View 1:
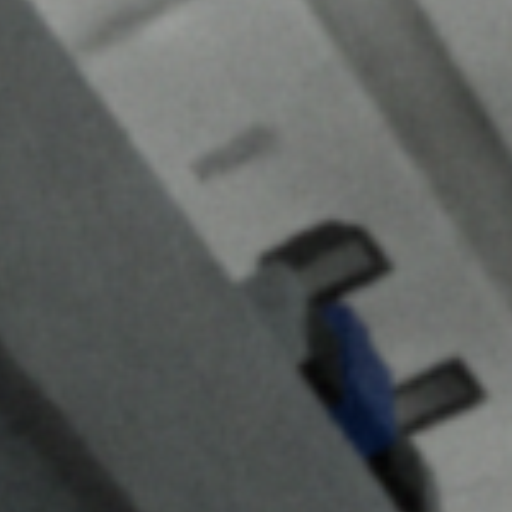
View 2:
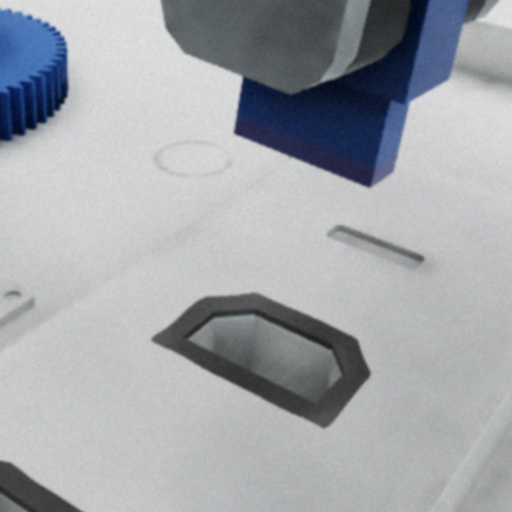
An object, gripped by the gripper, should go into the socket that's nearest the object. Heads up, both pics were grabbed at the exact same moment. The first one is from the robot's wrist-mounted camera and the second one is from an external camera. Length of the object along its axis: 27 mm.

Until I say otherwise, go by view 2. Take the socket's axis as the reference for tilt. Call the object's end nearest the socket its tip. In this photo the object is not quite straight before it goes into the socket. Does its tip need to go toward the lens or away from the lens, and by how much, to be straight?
Away from the lens, 4°
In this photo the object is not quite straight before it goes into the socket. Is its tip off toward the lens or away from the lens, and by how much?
Toward the lens, 4°
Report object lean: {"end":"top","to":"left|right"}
{"end":"top","to":"right"}
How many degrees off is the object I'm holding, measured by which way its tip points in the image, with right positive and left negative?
-6°
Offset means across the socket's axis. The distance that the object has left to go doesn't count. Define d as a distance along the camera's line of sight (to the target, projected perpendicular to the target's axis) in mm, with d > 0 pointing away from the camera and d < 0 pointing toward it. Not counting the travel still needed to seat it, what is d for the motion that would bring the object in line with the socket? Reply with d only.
-2.4
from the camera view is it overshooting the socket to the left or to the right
to the right
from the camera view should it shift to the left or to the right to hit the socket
to the left
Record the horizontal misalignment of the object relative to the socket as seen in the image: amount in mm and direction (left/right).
3.6 mm right
